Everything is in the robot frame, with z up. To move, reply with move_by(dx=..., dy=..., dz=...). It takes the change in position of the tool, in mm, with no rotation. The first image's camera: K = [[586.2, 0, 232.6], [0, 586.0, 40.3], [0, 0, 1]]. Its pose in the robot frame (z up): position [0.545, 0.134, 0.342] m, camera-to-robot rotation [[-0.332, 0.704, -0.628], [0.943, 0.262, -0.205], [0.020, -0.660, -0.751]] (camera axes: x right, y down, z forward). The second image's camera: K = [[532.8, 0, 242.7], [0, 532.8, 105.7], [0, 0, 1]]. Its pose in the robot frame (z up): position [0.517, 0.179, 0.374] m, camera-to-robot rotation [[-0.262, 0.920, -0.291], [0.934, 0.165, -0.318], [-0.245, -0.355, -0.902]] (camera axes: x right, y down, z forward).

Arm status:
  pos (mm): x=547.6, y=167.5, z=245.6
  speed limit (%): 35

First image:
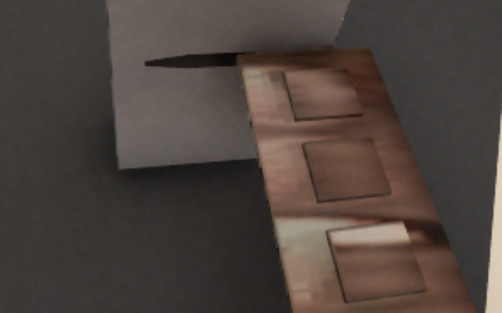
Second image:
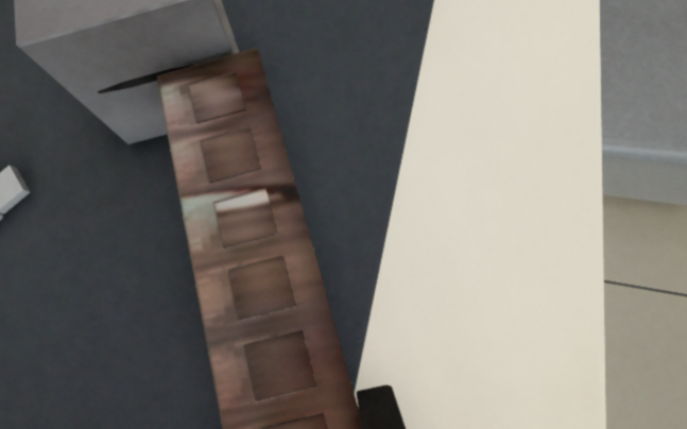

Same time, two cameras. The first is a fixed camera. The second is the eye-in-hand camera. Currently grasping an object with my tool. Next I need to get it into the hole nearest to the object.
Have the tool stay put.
move_by(dx=0.0, dy=0.0, dz=0.0)
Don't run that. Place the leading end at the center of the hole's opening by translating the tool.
move_by(dx=6.8, dy=-16.3, dz=-1.7)
